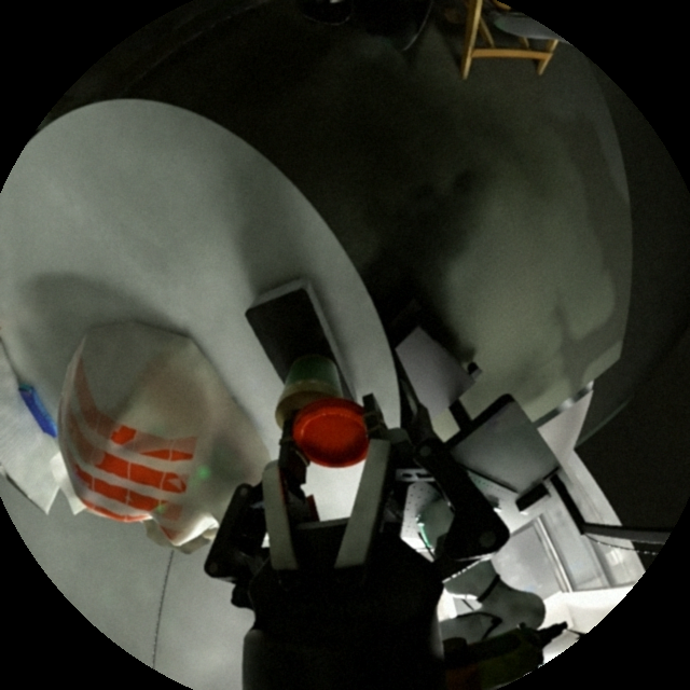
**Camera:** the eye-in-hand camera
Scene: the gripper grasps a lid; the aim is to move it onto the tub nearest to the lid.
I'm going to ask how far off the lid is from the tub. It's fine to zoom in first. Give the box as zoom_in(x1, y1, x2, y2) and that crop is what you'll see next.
zoom_in(230, 320, 440, 530)
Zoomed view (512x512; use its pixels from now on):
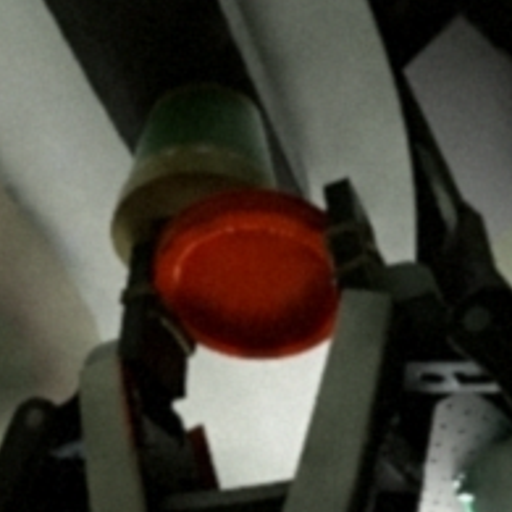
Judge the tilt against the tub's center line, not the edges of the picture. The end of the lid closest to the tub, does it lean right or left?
It leans right.
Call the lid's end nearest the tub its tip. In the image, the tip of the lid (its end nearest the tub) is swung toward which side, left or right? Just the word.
right
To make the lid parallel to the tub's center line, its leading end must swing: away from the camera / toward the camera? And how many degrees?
Toward, 9°
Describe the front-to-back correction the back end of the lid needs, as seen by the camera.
Leaning away from the camera
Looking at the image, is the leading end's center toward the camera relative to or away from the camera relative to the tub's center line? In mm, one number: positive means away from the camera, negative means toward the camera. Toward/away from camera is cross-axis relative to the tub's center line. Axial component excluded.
2.4
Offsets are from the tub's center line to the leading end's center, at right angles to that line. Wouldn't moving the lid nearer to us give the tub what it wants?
Yes
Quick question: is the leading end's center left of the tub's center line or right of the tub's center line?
Right
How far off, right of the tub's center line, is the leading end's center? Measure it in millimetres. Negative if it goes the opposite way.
14.4
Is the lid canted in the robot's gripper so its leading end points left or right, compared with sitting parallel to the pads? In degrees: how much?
Left, 1°
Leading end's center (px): (256, 274)
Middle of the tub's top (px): (199, 241)
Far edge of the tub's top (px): (202, 298)
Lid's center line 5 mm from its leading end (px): (255, 287)
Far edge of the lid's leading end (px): (254, 345)
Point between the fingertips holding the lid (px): (252, 229)
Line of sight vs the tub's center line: 45°
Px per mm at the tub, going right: 3.9
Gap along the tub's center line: 9.8 mm
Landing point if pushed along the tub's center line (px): (254, 247)
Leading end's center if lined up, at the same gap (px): (198, 268)
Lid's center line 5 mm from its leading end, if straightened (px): (257, 289)
